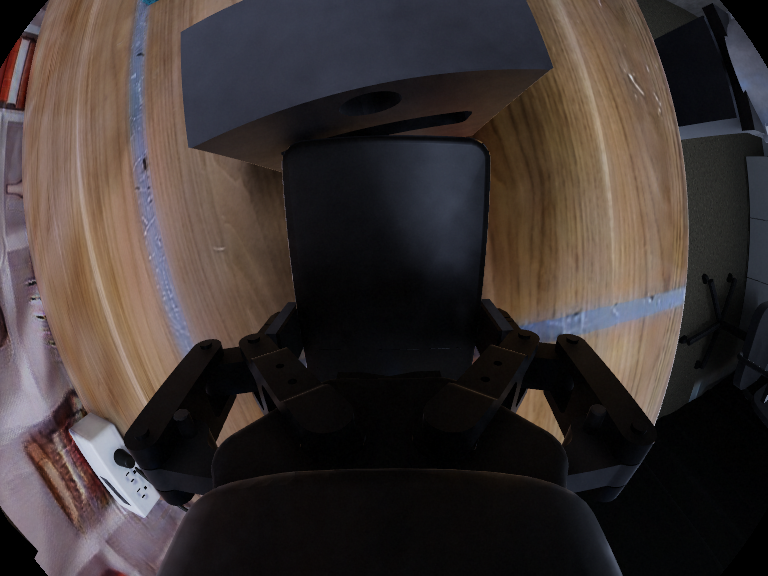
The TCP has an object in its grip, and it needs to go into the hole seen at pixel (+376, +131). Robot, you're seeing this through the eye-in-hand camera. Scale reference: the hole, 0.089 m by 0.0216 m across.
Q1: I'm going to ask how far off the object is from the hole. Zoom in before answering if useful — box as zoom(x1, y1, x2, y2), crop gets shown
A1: zoom(180, 70, 610, 500)
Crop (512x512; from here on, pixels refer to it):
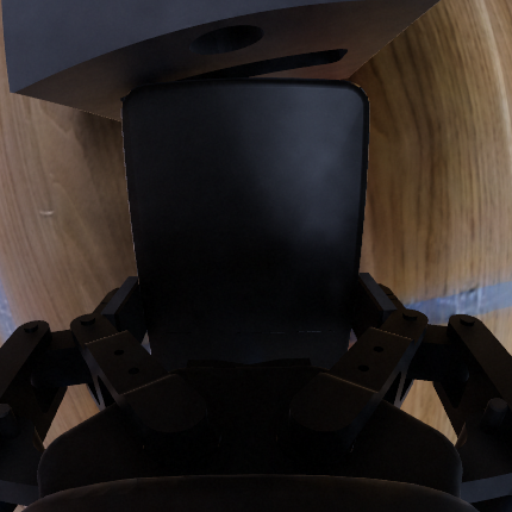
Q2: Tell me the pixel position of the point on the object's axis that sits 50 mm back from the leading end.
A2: [247, 219]
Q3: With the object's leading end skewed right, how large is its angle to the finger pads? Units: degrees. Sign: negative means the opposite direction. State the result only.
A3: 0
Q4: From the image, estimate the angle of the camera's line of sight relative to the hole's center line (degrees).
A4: 75°
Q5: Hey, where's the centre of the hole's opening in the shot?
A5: [233, 73]
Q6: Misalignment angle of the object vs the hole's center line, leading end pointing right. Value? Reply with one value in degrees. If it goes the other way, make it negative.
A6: 11
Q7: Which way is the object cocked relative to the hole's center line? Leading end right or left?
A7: Right
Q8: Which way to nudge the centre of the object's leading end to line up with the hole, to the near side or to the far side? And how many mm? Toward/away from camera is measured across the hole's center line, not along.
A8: Far side, 18 mm
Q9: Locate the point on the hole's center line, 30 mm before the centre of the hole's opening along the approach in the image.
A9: [250, 147]
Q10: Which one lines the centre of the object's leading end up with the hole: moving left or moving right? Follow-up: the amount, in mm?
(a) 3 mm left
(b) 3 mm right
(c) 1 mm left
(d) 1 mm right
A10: a
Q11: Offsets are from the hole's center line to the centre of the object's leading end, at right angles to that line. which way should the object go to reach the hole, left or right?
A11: left
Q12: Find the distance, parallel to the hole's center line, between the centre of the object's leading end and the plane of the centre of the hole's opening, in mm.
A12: 7 mm
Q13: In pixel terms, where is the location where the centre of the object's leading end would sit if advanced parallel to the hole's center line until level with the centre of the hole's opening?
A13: [240, 59]
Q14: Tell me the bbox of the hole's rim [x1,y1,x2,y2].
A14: [116, 47, 351, 106]
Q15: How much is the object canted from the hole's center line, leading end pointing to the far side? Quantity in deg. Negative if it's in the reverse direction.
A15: -7
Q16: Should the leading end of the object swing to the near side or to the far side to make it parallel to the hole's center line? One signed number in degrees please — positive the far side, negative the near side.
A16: 7
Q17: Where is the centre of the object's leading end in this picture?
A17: [245, 79]
